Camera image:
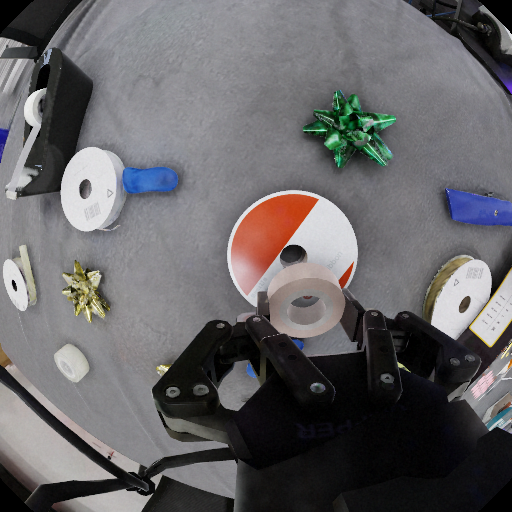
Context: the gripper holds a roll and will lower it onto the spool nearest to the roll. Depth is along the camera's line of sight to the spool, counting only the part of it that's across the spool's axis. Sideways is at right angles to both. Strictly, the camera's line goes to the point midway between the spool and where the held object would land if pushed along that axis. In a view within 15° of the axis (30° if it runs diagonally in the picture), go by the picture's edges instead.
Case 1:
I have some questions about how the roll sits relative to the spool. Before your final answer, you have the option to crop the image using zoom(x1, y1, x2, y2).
zoom(150, 140, 460, 450)
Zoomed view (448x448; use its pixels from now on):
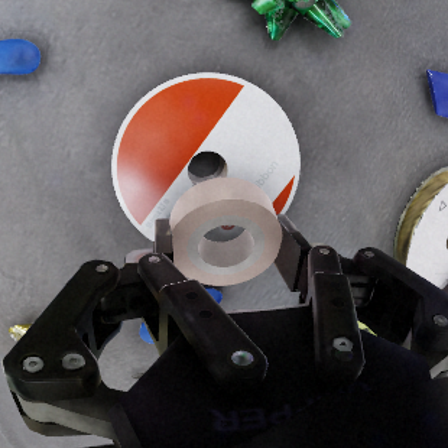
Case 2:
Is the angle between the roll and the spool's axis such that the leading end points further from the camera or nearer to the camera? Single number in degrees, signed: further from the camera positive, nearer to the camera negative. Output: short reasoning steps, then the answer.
If it were straight, the roll would be seen about 24° from end-on
It's seen about 38° from end-on
Its back end leans 38 - 24 = 14° further from the camera, so its leading end points nearer to the camera
Final answer: -14
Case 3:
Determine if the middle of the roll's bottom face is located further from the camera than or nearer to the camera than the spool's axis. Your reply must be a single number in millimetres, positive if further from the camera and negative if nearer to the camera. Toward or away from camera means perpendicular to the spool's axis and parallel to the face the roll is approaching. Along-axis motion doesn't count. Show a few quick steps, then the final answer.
Leading end at (222, 222), spool at (207, 170)
Gap along the axis ≈ 9.4 mm
Pushed straight on, it lands at (220, 215)
Its miss has a component of 46.4 px further from the camera
Scale that way ≈ 1.82 px/mm
Offset = 46.4 / 1.82 = 25.5 mm
Final answer: 25.5
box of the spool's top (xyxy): [111, 72, 299, 257]
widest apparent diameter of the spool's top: 189 px
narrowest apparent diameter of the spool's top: 182 px
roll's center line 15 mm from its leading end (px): (225, 241)
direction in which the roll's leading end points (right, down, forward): [0.07, -0.47, 0.88]
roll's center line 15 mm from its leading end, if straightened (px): (226, 234)
